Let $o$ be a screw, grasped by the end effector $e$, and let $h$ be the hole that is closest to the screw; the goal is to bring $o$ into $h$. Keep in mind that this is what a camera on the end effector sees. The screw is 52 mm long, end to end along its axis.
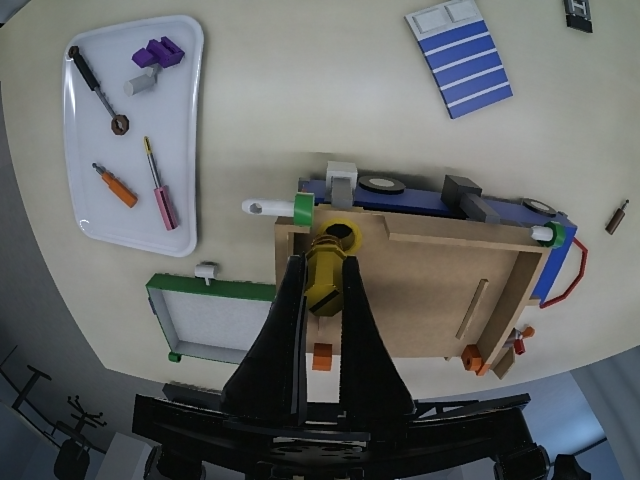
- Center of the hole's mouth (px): (338, 239)
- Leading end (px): (327, 244)
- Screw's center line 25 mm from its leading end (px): (325, 268)
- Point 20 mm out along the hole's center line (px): (338, 256)
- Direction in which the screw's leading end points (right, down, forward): [0.05, -0.47, 0.88]
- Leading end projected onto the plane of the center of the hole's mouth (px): (327, 244)
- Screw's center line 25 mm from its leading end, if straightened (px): (325, 268)
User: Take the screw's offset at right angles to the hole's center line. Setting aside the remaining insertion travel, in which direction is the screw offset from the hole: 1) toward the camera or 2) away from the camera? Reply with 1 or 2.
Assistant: 2
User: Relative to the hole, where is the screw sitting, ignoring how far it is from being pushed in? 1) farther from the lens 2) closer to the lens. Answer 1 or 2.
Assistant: 1
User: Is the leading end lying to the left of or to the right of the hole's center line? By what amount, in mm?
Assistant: Left, 6.9 mm
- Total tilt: 0.3°
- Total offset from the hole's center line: 7.7 mm
